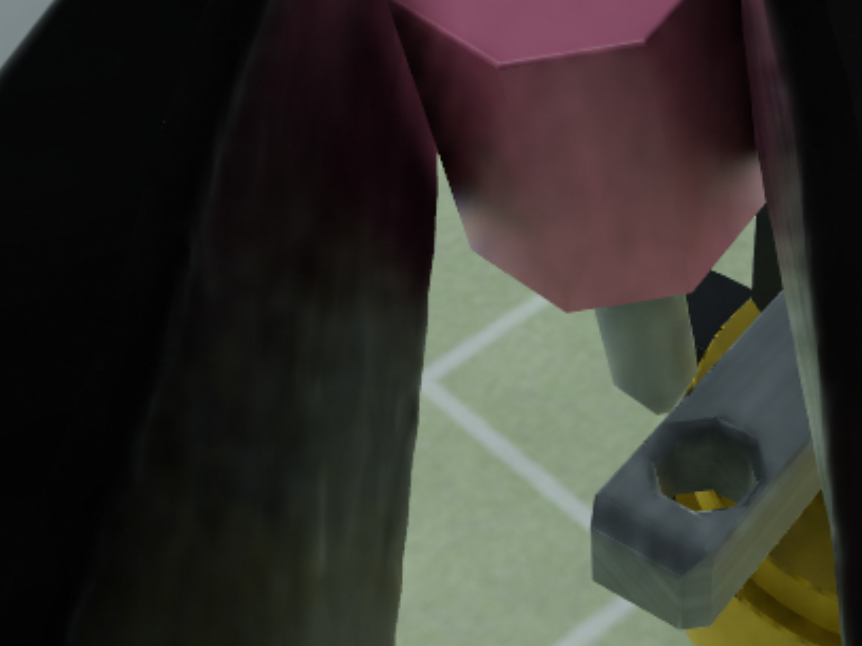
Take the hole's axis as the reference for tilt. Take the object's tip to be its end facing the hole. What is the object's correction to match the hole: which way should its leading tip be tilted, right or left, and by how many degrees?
Left, 6 degrees
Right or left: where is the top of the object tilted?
left
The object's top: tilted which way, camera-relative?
Toward the camera.
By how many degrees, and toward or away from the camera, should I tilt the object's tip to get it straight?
18 degrees, toward the camera.
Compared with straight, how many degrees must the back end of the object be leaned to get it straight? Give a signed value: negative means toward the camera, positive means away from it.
+18°
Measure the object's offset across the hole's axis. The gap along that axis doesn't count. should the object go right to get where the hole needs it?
yes
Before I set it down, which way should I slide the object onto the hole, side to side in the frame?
Right
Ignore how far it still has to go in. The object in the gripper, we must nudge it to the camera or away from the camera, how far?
Away from the camera, 4.3 mm.
